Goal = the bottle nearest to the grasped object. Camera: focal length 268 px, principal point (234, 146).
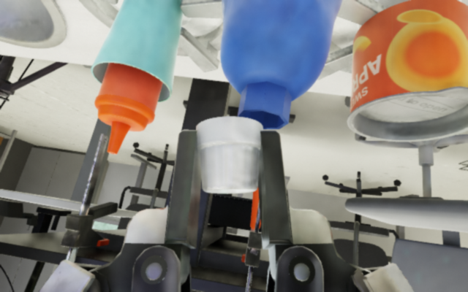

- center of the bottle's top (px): (262, 120)
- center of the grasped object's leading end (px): (229, 127)
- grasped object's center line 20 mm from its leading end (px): (229, 181)
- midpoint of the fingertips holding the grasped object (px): (230, 143)
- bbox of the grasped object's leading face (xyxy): [196, 115, 262, 137]
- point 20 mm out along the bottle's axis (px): (255, 171)
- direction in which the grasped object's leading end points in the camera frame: [-0.01, -0.96, 0.26]
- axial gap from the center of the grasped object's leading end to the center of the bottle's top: 5.8 mm
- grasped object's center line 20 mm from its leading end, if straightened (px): (220, 180)
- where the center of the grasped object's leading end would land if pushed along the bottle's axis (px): (232, 113)
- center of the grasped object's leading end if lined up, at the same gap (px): (260, 134)

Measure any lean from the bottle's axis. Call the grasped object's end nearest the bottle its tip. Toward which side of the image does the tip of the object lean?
Left

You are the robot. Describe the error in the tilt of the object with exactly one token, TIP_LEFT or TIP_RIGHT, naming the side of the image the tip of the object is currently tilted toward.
TIP_LEFT

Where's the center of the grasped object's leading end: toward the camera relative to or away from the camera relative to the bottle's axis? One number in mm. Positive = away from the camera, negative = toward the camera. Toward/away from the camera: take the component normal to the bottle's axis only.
-2.1

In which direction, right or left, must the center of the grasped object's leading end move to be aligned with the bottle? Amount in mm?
right, 11.9 mm

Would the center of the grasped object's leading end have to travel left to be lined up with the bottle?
no
